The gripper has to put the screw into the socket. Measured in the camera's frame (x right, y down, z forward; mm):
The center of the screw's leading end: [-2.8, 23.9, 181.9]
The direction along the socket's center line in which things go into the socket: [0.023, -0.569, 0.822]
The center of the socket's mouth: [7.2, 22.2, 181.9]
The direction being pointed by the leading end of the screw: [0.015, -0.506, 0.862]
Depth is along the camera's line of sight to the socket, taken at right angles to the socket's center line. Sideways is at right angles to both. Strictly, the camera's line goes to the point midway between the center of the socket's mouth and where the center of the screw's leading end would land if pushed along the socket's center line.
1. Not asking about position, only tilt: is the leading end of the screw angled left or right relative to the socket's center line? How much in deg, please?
left, 0.4 degrees
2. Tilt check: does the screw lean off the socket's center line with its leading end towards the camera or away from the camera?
away
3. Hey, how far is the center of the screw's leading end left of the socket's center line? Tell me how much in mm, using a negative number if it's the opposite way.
10.0
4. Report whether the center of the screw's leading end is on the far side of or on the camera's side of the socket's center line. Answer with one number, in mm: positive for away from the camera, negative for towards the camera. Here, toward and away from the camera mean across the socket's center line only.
1.4
